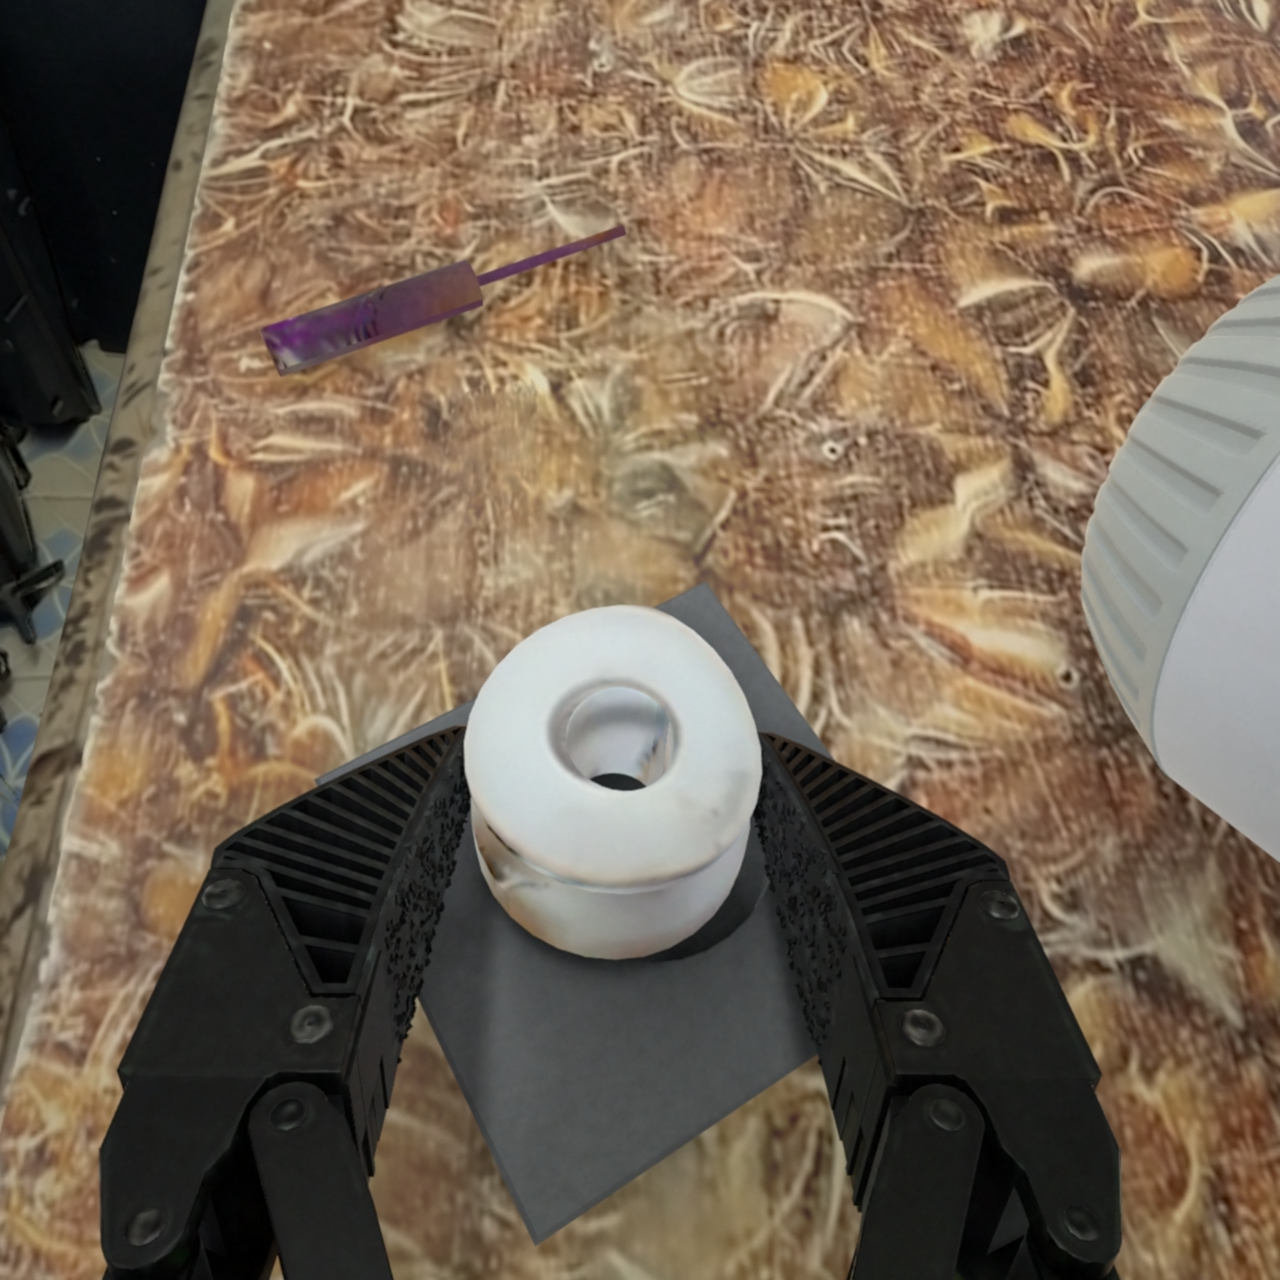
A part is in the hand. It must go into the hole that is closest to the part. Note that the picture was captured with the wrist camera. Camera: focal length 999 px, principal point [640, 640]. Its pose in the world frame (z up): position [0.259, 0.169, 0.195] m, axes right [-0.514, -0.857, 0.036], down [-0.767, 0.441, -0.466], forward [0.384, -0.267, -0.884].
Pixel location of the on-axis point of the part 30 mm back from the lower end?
[621, 734]

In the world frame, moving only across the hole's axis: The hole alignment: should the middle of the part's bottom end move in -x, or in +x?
-x

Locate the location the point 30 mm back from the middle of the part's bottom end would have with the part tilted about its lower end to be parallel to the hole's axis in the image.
[617, 759]

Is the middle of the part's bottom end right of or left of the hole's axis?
Left

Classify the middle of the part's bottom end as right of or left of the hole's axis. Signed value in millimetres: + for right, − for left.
-7

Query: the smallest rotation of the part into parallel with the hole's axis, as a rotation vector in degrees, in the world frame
[-6, -7, 0]

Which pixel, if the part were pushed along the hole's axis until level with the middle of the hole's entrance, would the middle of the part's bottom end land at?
[614, 825]

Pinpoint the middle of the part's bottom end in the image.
[615, 816]

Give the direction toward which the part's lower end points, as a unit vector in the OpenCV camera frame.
[-0.06, 0.60, 0.80]

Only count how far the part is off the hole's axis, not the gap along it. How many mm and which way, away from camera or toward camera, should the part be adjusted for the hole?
2 mm away from the camera.

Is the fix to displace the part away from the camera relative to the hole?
Yes

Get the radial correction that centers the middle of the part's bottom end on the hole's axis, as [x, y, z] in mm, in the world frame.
[-2.2, -7.2, 0.0]

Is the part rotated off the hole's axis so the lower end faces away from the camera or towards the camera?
Towards

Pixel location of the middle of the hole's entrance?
[651, 816]

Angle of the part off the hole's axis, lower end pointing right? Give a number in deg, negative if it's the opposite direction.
0
